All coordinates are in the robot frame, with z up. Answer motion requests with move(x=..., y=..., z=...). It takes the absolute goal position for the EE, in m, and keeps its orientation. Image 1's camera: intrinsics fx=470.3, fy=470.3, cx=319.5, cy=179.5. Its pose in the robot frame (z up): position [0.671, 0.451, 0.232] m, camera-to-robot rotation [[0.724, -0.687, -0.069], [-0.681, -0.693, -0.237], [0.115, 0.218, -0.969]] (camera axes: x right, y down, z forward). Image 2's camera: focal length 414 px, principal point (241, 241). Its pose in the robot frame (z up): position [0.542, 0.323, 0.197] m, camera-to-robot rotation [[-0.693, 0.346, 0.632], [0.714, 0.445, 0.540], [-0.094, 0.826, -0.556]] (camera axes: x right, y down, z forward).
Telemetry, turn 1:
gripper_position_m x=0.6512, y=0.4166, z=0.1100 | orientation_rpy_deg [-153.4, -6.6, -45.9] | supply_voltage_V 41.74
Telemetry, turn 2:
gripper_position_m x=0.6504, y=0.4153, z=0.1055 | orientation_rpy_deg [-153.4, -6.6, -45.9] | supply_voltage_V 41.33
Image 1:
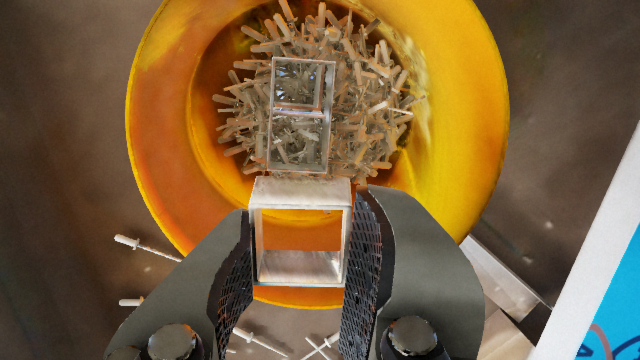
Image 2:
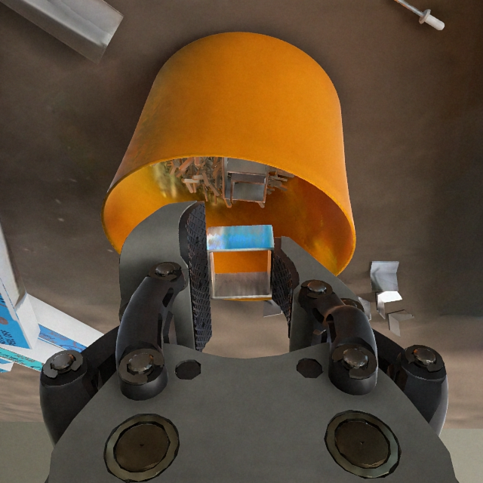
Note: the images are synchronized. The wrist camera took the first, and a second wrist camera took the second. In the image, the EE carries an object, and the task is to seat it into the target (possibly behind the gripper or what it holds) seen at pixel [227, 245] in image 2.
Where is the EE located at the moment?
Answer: x=0.6504, y=0.4153, z=0.1055

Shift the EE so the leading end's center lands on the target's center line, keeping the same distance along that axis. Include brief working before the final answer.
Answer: Now at x=0.6504, y=0.4153, z=0.1055
Move by x=0.0211, y=0.0095, z=0.0000
x: 0.6504 + 0.0211 = 0.6715
y: 0.4153 + 0.0095 = 0.4248
z: 0.1055 + 0.0000 = 0.1055
So: move(x=0.6715, y=0.4248, z=0.1055)

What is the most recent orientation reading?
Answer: [-153.4, -6.6, -45.9]

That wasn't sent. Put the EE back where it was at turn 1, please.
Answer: move(x=0.6512, y=0.4166, z=0.1100)

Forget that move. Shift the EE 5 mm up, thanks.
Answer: move(x=0.6504, y=0.4153, z=0.1105)
